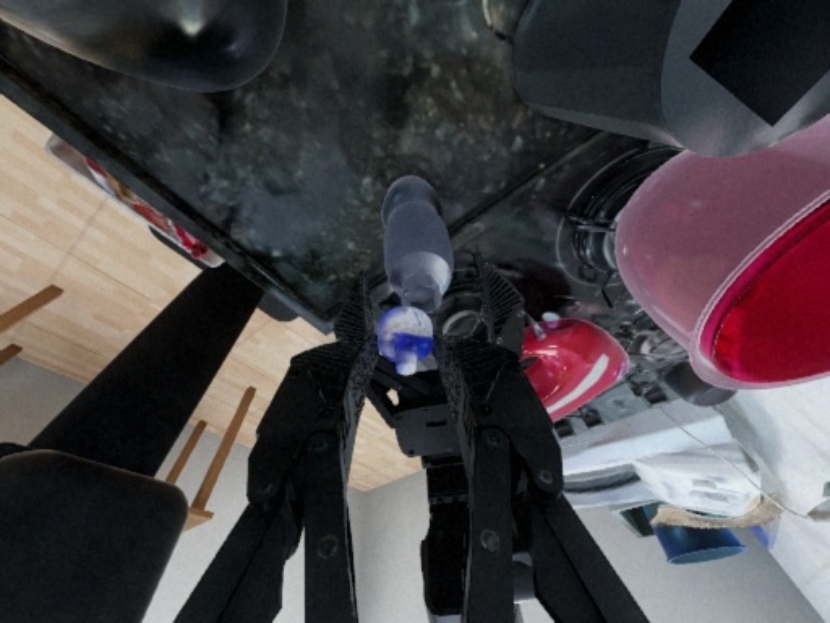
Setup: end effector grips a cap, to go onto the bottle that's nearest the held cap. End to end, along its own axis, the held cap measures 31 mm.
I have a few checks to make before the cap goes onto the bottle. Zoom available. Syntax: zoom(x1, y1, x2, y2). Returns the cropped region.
zoom(310, 250, 480, 420)
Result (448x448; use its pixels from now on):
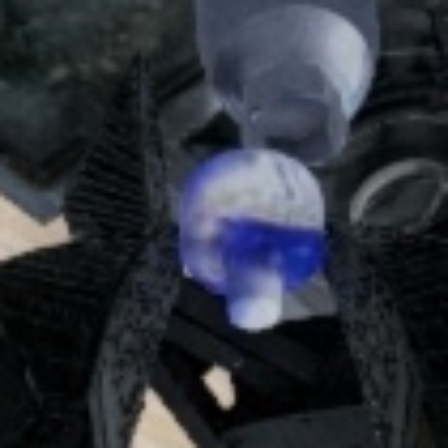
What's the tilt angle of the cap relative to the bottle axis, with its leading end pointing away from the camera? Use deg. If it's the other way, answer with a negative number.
+1.0
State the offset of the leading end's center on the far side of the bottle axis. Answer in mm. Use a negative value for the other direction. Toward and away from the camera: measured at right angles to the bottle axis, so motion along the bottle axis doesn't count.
+4
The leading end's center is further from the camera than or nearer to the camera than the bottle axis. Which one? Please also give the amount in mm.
further, 4 mm
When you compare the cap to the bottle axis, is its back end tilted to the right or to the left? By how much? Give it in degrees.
left, 0.8°
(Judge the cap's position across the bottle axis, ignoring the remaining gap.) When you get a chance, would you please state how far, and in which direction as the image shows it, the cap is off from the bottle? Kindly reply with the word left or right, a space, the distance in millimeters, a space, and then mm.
left 11 mm
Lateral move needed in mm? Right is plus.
11 mm
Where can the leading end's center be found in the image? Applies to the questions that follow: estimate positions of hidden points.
[251, 202]
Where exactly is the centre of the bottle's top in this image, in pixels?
[293, 133]
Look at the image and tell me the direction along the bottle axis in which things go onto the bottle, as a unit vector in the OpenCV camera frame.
[-0.06, -0.63, 0.78]
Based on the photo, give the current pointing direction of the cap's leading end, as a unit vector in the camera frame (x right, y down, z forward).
[-0.04, -0.61, 0.79]
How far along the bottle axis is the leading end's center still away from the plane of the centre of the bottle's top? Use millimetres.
18 mm
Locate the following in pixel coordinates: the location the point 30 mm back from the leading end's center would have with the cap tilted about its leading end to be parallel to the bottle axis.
[256, 311]
